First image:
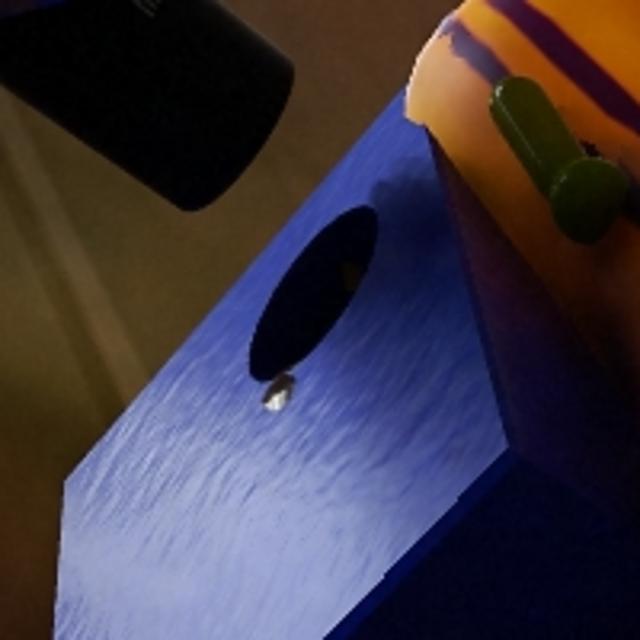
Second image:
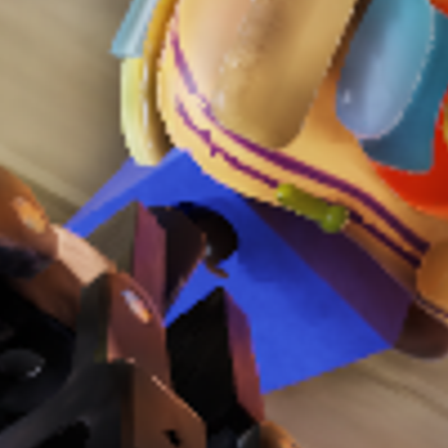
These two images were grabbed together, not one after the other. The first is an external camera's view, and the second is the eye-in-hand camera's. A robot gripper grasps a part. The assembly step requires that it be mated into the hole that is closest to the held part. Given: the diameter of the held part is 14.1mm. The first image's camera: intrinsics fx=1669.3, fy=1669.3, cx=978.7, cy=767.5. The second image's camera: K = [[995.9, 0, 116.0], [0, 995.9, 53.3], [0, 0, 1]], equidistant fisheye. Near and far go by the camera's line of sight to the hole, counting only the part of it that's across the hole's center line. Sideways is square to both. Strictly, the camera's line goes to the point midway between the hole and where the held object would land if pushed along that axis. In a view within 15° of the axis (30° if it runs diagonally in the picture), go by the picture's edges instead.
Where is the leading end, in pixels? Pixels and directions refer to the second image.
(171, 233)
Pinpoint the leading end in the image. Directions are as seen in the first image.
(240, 137)
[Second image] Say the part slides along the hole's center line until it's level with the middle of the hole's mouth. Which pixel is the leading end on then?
(192, 202)
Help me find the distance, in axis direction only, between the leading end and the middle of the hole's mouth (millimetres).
9.0 mm
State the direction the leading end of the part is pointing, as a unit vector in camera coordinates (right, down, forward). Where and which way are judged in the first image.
[0.60, 0.41, 0.69]
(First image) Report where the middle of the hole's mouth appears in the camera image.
(312, 293)
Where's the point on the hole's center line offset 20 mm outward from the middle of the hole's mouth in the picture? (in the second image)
(155, 305)
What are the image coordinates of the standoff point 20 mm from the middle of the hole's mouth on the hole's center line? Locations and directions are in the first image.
(57, 119)
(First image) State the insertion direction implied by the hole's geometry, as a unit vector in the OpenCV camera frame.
[0.60, 0.40, 0.69]
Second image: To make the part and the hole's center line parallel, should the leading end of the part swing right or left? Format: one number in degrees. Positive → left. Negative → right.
0.2
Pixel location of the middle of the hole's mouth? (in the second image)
(200, 233)
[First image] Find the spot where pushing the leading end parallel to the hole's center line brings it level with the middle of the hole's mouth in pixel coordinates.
(344, 213)
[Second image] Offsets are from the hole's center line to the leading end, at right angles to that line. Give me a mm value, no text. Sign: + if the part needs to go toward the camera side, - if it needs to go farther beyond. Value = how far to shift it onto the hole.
-6.5
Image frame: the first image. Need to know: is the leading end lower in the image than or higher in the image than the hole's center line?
higher
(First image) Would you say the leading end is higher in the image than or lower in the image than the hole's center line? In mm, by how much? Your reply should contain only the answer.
higher, 6.5 mm
